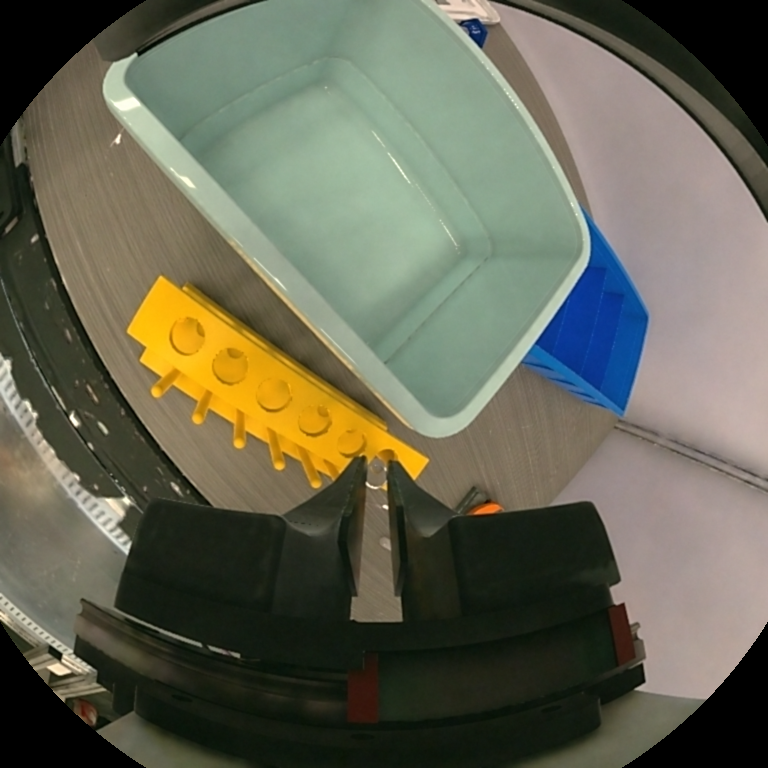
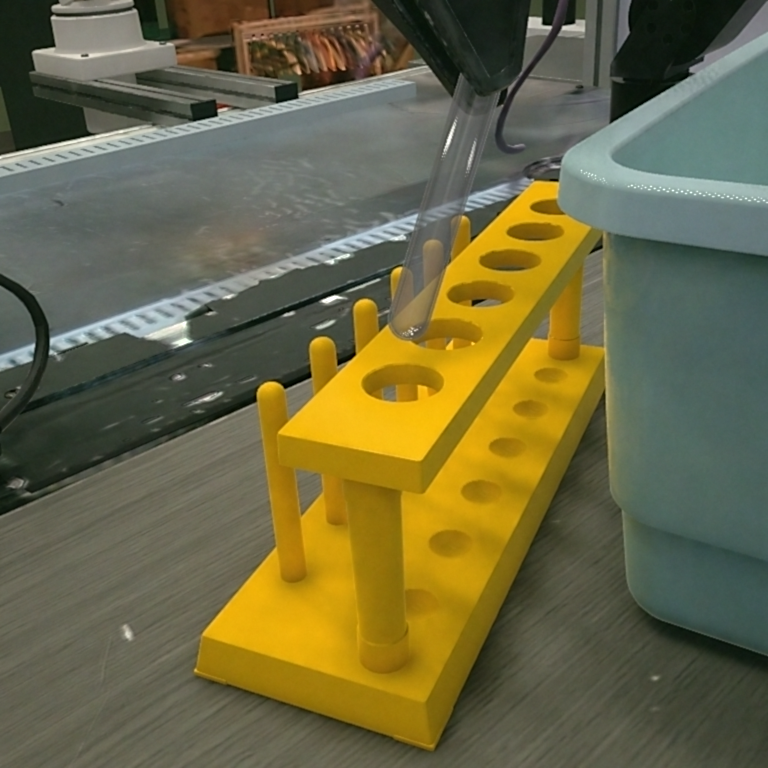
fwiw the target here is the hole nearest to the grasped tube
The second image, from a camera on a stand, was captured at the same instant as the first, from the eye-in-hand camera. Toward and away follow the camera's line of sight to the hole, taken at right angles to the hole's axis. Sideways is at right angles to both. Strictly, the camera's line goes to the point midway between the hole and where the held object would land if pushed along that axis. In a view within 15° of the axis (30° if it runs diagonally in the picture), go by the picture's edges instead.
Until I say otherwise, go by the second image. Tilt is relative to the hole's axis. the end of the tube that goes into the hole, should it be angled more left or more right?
right
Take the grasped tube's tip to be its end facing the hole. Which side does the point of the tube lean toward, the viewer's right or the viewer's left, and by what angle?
The viewer's left, 20°
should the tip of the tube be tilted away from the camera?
yes
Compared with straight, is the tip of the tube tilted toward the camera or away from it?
The tip is tilted 29° toward the camera.
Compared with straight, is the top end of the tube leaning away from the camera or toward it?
Away
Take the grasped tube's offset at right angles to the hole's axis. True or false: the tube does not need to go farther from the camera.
True
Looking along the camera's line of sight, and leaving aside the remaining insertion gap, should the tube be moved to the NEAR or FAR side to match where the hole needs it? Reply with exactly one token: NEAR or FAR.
NEAR
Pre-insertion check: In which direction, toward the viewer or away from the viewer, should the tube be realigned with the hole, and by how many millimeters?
Toward the viewer, 10 mm
